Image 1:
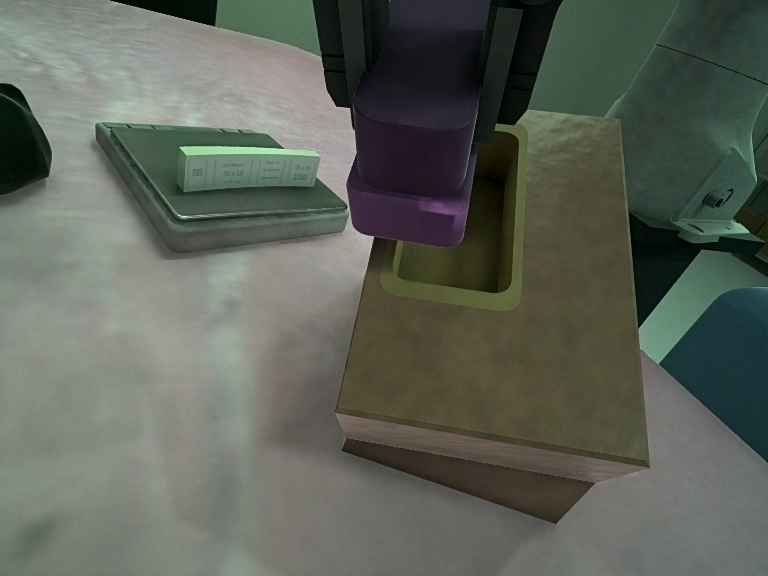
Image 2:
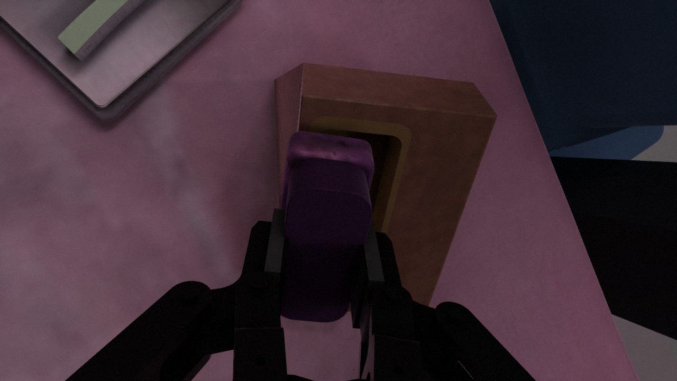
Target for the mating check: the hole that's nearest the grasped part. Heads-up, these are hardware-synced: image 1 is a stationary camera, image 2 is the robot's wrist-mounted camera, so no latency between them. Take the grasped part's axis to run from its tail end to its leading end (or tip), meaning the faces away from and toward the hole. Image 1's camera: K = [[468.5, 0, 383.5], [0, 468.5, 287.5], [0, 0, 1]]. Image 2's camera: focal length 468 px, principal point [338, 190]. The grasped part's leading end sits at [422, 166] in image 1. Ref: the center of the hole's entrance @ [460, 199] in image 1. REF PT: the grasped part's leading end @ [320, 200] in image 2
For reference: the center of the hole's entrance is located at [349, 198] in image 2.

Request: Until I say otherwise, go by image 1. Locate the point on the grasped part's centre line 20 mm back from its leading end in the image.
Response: [426, 113]
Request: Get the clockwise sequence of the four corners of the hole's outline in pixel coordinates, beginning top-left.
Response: [420, 122], [519, 133], [510, 295], [390, 278]
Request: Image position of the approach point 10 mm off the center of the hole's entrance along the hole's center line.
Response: [464, 178]
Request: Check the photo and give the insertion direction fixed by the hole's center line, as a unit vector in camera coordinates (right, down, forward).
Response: [0.02, 0.47, 0.88]
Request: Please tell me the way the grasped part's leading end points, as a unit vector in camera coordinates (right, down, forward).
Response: [0.01, 0.52, 0.85]
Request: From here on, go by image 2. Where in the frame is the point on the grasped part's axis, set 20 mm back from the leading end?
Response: [320, 228]
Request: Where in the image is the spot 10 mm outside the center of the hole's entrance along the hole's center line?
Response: [350, 211]
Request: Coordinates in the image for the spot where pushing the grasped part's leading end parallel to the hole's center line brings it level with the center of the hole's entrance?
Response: [320, 188]
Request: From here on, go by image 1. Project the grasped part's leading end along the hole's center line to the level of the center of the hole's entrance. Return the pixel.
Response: [421, 185]
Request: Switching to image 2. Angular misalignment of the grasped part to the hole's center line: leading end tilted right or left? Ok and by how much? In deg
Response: 0.3 deg left
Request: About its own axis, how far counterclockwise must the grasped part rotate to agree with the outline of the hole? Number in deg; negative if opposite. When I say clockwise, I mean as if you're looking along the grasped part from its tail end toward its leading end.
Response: 2.3
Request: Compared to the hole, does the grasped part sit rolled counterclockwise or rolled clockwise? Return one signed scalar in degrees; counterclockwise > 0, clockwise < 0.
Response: -2.3
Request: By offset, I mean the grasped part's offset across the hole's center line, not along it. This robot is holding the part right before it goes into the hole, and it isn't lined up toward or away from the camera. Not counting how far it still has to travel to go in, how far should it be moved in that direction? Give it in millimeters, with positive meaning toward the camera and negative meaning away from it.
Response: -6.2 mm
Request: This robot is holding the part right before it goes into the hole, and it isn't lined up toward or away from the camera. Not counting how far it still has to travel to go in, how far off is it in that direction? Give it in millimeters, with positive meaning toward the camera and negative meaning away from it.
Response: +6.2 mm
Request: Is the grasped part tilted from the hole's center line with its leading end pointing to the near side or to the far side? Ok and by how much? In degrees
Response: 3.2 deg to the far side
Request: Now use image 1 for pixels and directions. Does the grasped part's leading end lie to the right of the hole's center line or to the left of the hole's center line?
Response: Left
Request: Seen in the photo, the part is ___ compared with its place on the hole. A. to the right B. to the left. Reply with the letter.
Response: B
